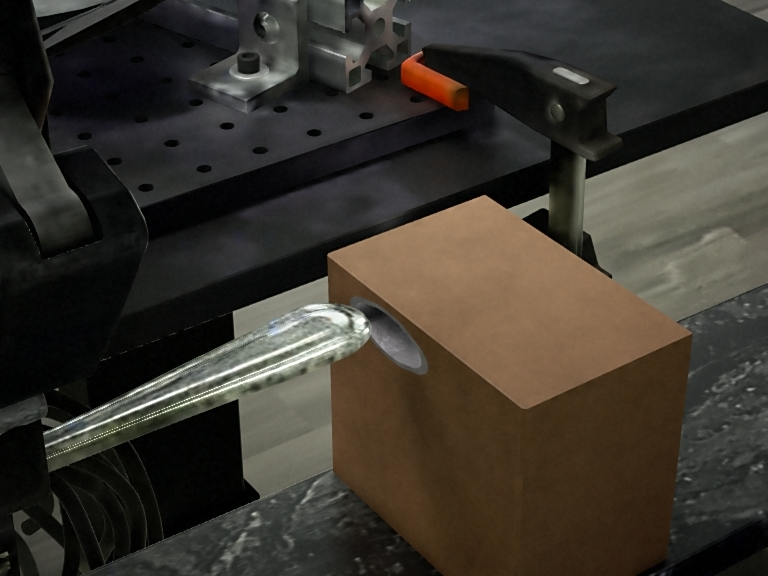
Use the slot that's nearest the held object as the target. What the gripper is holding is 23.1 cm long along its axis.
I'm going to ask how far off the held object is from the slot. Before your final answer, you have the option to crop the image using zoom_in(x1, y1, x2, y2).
zoom_in(70, 120, 490, 540)
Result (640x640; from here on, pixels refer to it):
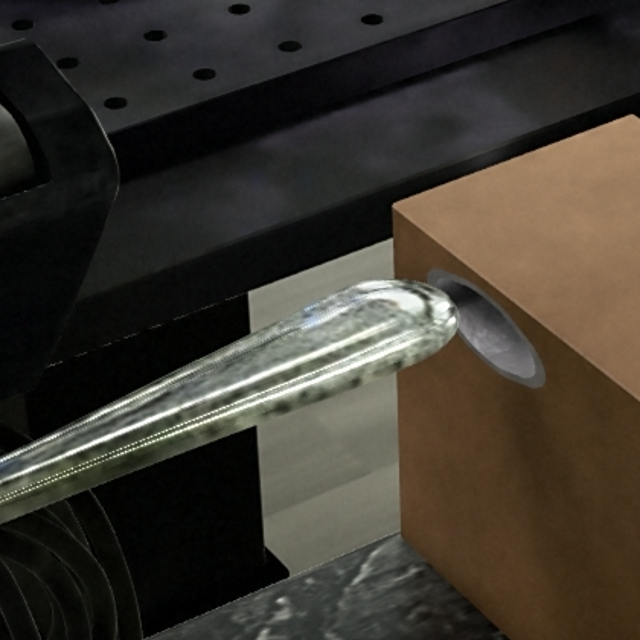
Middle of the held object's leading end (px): x=445, y=298
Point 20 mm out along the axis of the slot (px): x=381, y=369
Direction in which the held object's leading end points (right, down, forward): [0.82, -0.34, 0.47]
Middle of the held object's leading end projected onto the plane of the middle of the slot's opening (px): x=489, y=280
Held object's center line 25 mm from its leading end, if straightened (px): x=311, y=351
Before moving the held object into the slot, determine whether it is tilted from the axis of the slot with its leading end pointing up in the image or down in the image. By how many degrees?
1° up
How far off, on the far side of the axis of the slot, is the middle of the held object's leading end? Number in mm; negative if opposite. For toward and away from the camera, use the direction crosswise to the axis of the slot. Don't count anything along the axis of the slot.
-7.5
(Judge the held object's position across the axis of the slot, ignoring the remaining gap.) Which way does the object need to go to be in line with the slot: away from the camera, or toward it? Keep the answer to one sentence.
It needs to go away from the camera.
